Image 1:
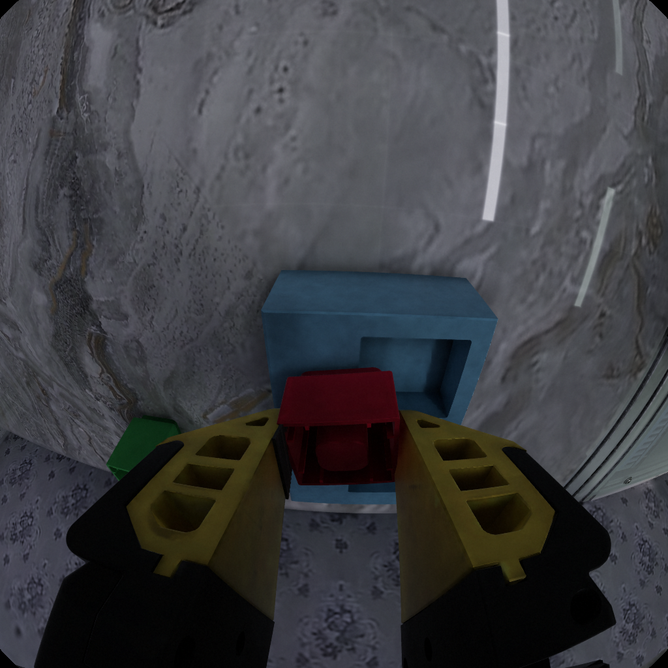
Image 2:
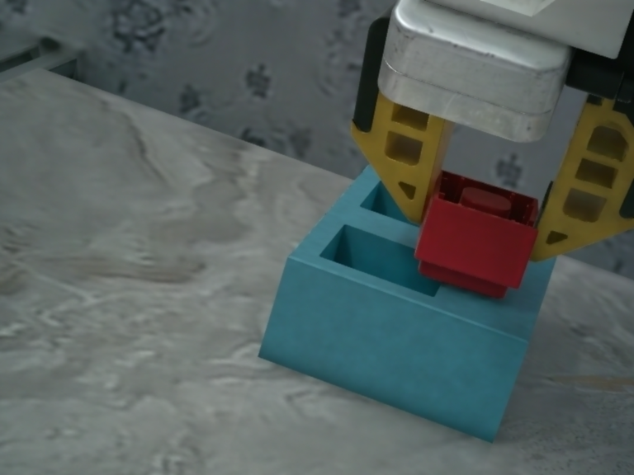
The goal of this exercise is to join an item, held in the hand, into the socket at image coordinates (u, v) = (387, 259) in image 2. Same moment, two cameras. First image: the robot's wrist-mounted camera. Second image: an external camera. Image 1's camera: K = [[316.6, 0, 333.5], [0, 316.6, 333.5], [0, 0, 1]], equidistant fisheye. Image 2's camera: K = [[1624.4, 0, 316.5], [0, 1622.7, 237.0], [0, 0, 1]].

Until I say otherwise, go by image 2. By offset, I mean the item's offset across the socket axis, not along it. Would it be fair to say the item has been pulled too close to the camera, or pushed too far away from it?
pushed
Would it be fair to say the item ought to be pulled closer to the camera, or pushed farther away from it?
pulled
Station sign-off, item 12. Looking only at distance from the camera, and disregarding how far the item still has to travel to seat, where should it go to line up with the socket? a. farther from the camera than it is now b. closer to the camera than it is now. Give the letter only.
b
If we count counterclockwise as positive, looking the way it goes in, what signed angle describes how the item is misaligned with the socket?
7°
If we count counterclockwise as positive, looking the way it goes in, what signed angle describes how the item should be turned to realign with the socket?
-7°
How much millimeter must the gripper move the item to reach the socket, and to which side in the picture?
22.4 mm to the left
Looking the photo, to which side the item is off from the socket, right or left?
Right
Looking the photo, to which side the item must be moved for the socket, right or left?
Left
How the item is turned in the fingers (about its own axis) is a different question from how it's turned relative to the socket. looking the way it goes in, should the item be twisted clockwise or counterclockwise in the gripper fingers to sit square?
clockwise
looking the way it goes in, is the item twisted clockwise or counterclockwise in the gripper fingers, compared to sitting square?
counterclockwise
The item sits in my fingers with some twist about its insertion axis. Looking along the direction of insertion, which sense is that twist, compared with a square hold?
Counterclockwise
